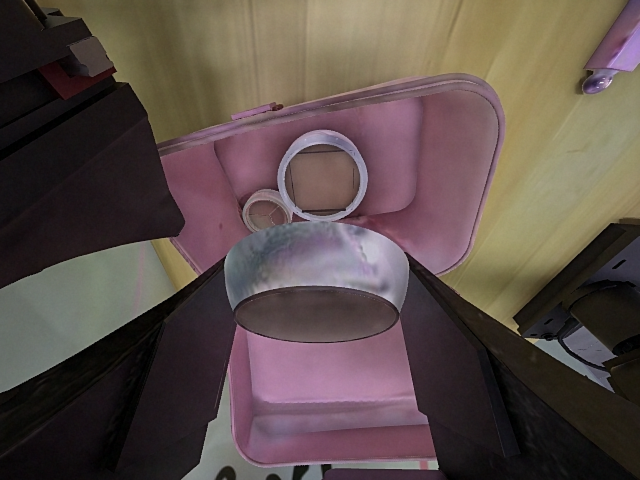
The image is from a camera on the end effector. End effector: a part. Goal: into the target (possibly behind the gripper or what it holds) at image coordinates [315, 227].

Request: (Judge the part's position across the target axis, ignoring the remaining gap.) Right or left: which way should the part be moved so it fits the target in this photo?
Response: left
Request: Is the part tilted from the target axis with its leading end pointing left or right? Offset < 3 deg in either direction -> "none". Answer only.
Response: none
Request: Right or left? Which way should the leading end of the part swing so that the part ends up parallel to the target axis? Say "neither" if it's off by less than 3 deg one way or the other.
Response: neither
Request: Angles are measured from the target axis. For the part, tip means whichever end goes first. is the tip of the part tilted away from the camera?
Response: no
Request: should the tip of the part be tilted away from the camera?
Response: yes
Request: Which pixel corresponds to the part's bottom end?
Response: [316, 281]
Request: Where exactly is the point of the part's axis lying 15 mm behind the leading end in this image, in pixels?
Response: [316, 316]
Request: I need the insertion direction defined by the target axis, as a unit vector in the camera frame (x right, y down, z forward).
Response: [0.02, -0.60, 0.80]
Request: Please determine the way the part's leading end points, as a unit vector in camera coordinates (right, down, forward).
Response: [0.01, -0.79, 0.62]
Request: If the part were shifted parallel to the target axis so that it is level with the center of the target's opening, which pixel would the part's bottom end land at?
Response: [319, 226]
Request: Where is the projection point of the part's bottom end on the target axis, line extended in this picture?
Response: [312, 283]
